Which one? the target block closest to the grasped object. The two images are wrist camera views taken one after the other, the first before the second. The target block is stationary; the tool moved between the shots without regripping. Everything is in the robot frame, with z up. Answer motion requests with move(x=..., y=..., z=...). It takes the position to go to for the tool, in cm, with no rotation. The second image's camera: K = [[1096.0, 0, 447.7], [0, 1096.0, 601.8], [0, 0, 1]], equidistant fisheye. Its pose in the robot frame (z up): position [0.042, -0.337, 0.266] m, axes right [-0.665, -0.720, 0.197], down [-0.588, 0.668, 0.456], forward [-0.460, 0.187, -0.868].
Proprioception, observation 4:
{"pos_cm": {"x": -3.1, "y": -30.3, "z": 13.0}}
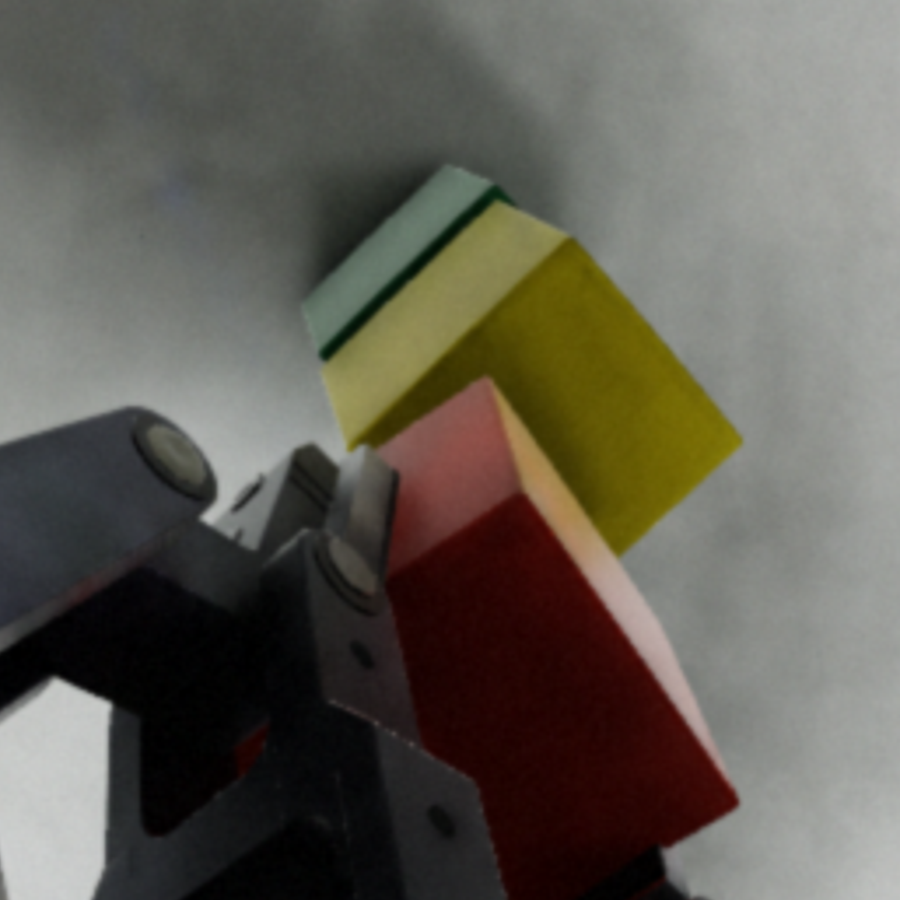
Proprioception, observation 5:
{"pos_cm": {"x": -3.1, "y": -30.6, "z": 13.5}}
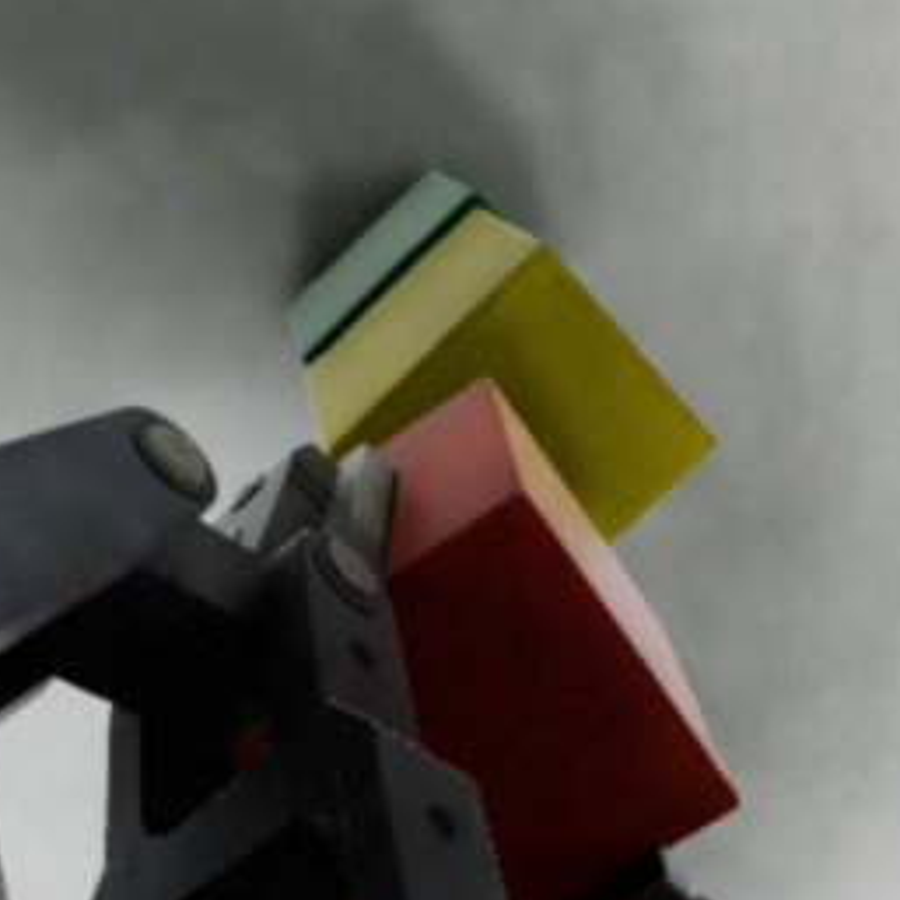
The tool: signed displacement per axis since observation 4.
{"x": 0.0, "y": -0.3, "z": 0.5}
